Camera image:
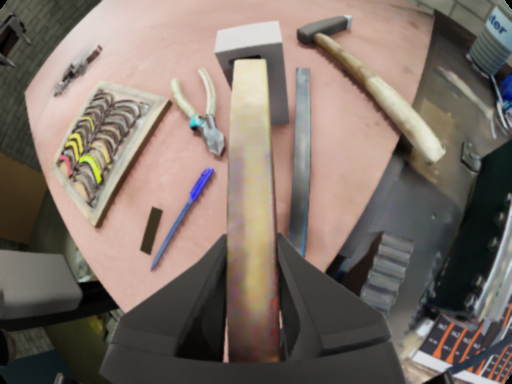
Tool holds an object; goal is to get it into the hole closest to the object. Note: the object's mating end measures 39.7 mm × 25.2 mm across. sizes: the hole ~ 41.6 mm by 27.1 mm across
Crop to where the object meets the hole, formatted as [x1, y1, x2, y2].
[110, 0, 360, 250]
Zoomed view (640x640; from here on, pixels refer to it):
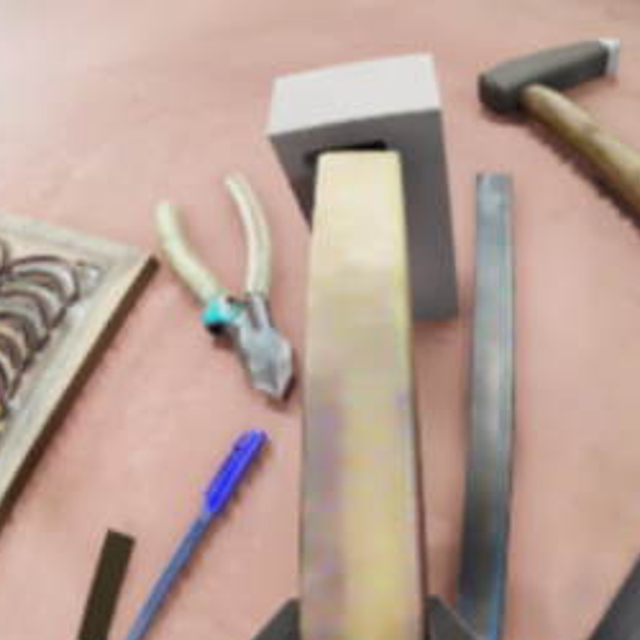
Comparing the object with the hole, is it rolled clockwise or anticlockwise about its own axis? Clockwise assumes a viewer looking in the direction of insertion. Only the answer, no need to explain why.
Clockwise
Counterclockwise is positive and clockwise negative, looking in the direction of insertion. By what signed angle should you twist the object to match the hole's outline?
+9.9°
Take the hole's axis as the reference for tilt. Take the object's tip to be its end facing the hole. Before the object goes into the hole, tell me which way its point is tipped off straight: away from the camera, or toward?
Away
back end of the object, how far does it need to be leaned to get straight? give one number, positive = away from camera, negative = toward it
+6.5°
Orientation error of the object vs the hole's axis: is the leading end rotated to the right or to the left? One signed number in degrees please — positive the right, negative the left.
+0.6
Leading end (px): (360, 196)
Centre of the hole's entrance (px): (355, 189)
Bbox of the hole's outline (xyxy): [300, 140, 402, 231]
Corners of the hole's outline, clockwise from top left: (300, 153), (384, 140), (402, 221), (331, 231)
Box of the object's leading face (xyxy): [318, 149, 399, 238]
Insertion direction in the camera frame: [-0.03, -0.97, 0.23]
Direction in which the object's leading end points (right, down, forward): [-0.02, -0.94, 0.34]
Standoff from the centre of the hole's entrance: 7.7 mm
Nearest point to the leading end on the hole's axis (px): (355, 204)
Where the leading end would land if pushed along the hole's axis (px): (360, 180)
